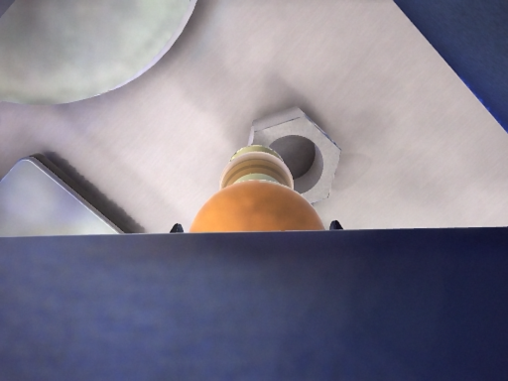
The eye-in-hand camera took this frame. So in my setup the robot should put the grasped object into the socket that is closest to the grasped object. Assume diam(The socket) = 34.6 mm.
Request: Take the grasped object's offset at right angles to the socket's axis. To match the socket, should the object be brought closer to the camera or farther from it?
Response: Farther
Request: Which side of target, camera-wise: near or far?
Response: Near.
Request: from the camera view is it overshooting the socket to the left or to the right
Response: to the left
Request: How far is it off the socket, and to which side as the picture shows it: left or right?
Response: 19.4 mm to the left
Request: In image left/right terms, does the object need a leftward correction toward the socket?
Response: No
